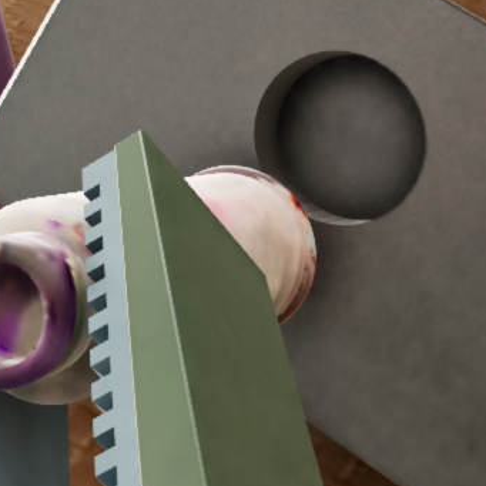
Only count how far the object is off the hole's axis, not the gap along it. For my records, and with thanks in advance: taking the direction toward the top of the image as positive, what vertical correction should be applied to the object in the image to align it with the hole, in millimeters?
+15.7 mm
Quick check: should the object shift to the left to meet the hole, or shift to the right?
It should shift to the right.
